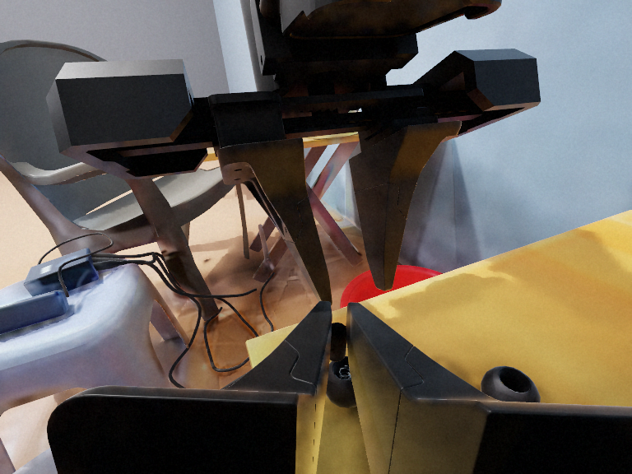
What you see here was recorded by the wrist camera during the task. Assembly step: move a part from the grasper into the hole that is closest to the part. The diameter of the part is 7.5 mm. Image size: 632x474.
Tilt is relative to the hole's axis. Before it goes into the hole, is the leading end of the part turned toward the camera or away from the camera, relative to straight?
toward
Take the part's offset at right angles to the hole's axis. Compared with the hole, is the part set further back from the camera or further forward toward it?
Further back
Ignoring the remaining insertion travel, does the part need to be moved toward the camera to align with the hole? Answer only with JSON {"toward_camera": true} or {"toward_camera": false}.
{"toward_camera": true}
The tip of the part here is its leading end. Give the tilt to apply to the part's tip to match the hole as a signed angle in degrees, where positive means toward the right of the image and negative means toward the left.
+6°
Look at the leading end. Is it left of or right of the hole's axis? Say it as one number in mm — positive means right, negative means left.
-4
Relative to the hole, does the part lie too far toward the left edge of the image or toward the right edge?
It lies too far toward the left edge.
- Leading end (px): [335, 354]
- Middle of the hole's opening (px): [345, 368]
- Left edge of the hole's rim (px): [333, 368]
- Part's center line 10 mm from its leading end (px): [337, 334]
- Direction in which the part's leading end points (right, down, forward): [-0.04, 0.91, 0.42]
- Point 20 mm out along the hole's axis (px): [344, 329]
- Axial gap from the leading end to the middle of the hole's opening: 3 mm
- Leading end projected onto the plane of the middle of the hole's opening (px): [335, 359]
